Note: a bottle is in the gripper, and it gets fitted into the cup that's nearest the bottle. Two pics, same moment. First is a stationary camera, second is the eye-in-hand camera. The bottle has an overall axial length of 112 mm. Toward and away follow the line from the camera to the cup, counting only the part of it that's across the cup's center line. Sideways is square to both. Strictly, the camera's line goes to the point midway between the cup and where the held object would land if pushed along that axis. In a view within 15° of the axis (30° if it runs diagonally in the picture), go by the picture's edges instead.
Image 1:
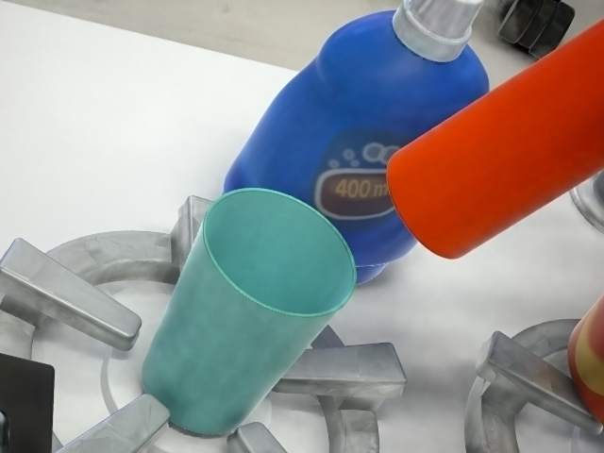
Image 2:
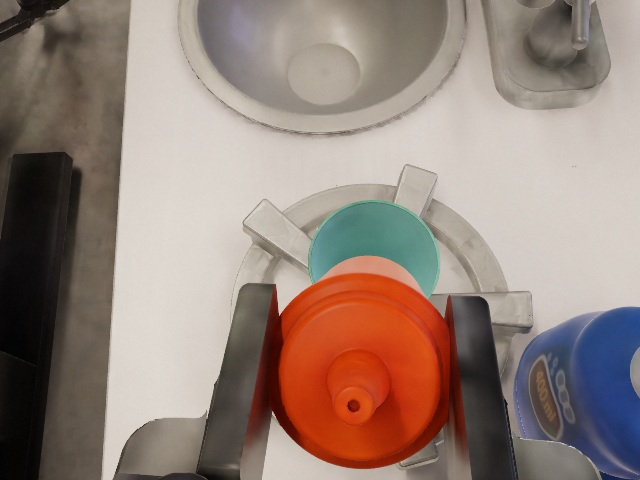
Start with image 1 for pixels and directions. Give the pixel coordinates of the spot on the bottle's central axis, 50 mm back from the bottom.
[564, 118]
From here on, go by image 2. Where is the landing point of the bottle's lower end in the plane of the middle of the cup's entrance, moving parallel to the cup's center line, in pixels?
[364, 339]
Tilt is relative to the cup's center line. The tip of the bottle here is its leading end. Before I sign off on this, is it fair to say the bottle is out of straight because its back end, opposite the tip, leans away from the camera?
No
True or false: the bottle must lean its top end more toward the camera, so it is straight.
False
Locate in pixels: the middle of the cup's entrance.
[373, 260]
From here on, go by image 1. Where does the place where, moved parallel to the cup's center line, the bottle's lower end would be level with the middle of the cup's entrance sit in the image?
[373, 284]
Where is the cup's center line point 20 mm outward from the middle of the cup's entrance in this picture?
[308, 206]
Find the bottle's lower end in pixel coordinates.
[425, 206]
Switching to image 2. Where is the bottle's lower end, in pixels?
[368, 313]
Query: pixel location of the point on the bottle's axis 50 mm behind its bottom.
[364, 339]
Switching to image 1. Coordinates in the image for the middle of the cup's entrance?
[280, 251]
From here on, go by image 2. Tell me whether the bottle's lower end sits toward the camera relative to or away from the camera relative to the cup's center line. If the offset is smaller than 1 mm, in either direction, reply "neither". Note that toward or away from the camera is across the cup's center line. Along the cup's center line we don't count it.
Toward
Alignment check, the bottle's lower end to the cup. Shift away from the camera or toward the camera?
Away
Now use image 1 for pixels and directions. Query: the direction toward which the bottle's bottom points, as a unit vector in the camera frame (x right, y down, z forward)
[-0.72, 0.47, 0.52]
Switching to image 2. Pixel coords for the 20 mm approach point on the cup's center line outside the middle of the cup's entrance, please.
[376, 240]
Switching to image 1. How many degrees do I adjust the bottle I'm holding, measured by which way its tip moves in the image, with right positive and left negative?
21°
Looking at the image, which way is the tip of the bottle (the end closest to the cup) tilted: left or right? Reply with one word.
left
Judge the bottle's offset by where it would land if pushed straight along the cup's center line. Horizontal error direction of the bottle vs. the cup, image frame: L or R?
R
